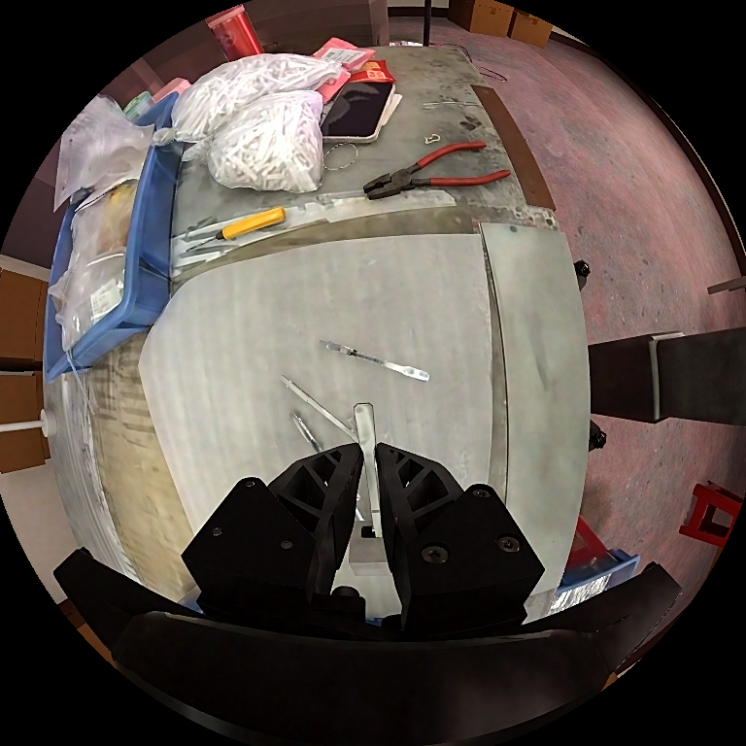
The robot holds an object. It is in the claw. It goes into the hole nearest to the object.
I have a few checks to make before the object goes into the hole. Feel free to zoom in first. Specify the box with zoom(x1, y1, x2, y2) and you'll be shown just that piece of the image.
zoom(320, 470, 420, 570)
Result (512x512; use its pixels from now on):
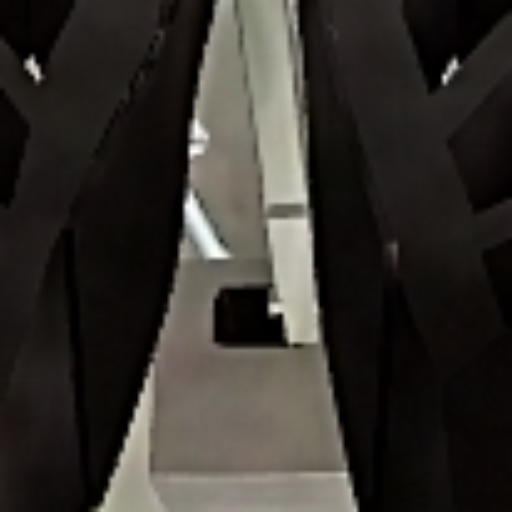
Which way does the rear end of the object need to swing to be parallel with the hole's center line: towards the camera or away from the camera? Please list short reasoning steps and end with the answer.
Leading end at [302, 334]
50 mm back along its center line: [273, 105]
If it were straight, that would be at [274, 146]
The difference has a component of 41.8 px away from the camera
At about 8.36 px/mm, that's 41.8 / 8.36 = 5.0 mm
Its rear end leans asin(5.0 / 50) = 6° that way, so its leading end points towards the camera
So: towards
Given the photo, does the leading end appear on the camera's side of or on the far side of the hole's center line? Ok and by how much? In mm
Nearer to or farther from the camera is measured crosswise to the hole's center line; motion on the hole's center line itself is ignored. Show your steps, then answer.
Leading end at [302, 334], hole at [263, 315]
Gap along the axis ≈ 5.6 mm
Pushed straight in, it lands at [305, 349]
Its miss has a component of 40.2 px towards the camera
Scale that way ≈ 6.67 px/mm
Offset = 40.2 / 6.67 = 6.0 mm
So: 6.0 mm to the camera's side
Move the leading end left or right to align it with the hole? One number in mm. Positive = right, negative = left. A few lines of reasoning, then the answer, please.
Leading end at [302, 334], hole at [263, 315]
Gap along the axis ≈ 5.6 mm
Pushed straight in, it lands at [305, 349]
Its miss has a component of 35.1 px right
Scale that way ≈ 7.66 px/mm
Offset = 35.1 / 7.66 = 4.6 mm
So: -4.6
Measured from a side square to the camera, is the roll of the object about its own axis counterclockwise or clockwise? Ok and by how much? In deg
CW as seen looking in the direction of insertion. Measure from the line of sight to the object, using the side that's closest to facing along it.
4° clockwise
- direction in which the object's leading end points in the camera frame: [0.07, 0.89, 0.46]
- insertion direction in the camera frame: [0.07, 0.83, 0.55]
